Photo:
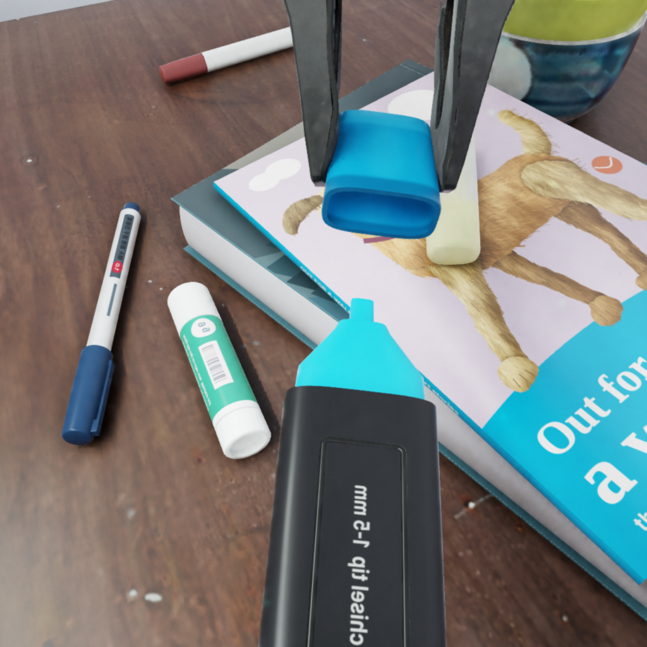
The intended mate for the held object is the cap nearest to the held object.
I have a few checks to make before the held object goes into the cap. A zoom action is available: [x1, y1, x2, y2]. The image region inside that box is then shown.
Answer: [257, 130, 647, 520]
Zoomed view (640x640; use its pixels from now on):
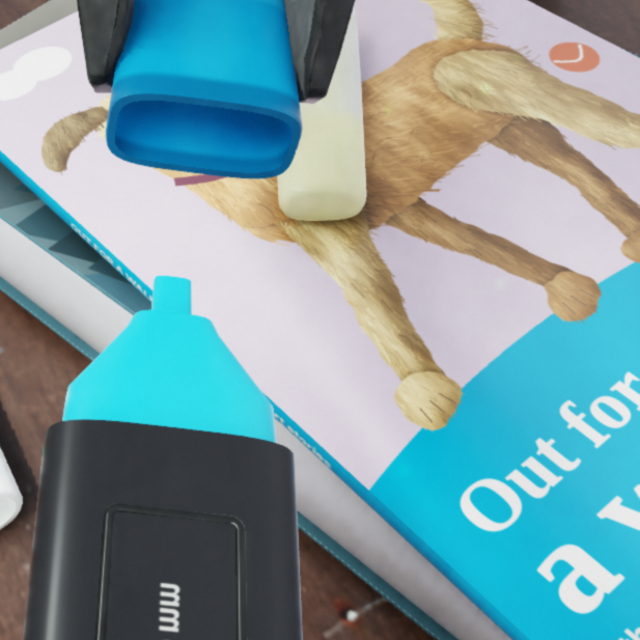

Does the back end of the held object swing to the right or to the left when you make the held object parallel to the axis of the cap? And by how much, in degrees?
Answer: 0°

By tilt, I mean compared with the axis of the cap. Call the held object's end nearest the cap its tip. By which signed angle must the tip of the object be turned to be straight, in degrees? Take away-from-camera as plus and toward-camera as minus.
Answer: +2°

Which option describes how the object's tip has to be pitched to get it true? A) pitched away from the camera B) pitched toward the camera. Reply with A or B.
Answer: A

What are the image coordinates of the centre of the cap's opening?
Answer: (202, 137)

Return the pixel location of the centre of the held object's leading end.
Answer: (172, 277)

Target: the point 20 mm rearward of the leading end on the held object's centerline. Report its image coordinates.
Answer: (167, 415)

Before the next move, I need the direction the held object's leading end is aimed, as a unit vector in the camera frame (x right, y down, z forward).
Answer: [0.06, -0.80, 0.59]

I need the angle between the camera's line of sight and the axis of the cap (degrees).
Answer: 41

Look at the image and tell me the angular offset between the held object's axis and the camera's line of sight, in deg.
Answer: 51

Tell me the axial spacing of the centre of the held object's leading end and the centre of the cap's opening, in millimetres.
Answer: 25.5

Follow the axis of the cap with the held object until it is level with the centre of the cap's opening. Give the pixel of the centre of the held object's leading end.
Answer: (177, 139)

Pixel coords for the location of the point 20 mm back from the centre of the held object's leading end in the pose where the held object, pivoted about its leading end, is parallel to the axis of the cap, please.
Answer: (167, 411)
